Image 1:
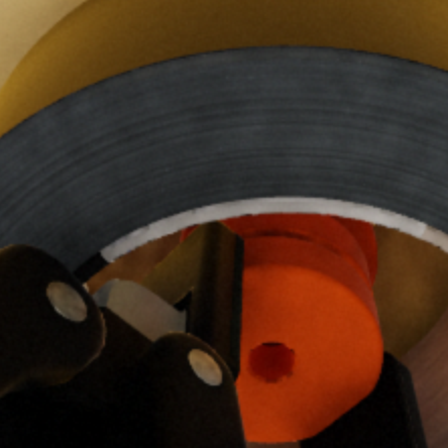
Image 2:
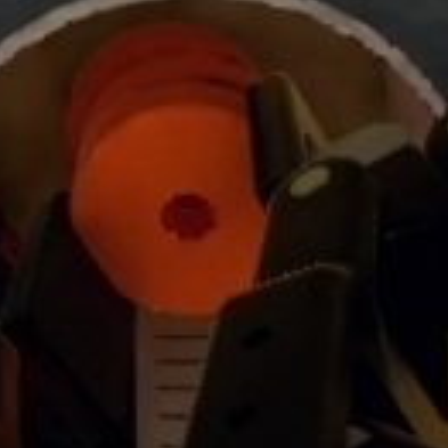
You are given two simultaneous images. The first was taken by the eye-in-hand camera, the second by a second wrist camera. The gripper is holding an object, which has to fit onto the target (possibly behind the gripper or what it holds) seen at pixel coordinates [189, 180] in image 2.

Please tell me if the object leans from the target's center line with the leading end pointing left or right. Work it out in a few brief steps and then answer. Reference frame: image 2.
Leading end at [190, 187]
10 mm back along its center line: [189, 217]
If it were straight, that would be at [193, 217]
The difference has a component of 3.9 px left
At about 6.73 px/mm, that's 3.9 / 6.73 = 0.6 mm
Its back end leans asin(0.6 / 10) = 3° that way, so its leading end points right
=> Right
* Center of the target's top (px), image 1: [270, 317]
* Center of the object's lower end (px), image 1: [271, 326]
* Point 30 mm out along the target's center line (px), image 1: [275, 442]
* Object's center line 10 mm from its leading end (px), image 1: [271, 362]
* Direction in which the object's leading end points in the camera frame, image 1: [-0.04, -0.42, 0.91]
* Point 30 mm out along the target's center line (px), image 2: [200, 279]
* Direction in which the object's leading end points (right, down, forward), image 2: [-0.08, -0.30, 0.95]
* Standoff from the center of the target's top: 2.6 mm
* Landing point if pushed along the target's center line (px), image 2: [189, 179]
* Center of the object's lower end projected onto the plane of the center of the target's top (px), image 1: [270, 317]
